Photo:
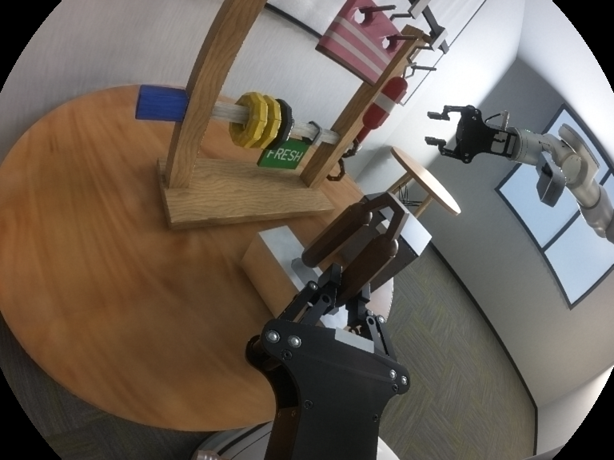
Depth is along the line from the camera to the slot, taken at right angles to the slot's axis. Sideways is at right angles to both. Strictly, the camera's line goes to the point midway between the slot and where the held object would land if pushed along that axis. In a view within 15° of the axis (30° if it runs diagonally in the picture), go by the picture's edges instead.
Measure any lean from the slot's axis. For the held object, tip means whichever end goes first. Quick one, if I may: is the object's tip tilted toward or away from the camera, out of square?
Toward
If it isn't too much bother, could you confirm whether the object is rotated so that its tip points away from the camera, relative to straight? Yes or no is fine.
No
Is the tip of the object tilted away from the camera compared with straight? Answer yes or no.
no
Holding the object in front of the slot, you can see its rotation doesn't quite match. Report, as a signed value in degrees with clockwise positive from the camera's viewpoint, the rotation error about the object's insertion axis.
+9 degrees
